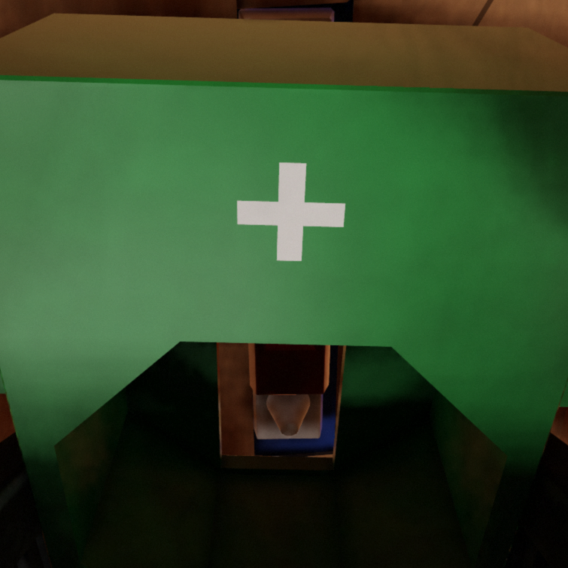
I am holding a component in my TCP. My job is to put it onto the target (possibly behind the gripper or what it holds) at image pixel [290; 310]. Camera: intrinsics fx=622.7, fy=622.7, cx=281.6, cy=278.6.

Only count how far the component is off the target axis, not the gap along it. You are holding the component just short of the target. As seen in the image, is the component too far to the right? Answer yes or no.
No

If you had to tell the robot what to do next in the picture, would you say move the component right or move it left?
I'd say move it right.

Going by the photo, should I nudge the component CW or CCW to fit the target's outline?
Nudge it 2° CCW.

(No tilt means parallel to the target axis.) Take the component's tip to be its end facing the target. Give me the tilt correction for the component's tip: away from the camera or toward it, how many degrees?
Away from the camera, 3°

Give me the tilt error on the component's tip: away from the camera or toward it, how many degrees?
Toward the camera, 3°

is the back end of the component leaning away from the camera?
yes

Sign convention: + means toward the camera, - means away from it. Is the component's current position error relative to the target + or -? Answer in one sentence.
The error is +.

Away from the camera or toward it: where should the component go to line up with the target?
Away from it
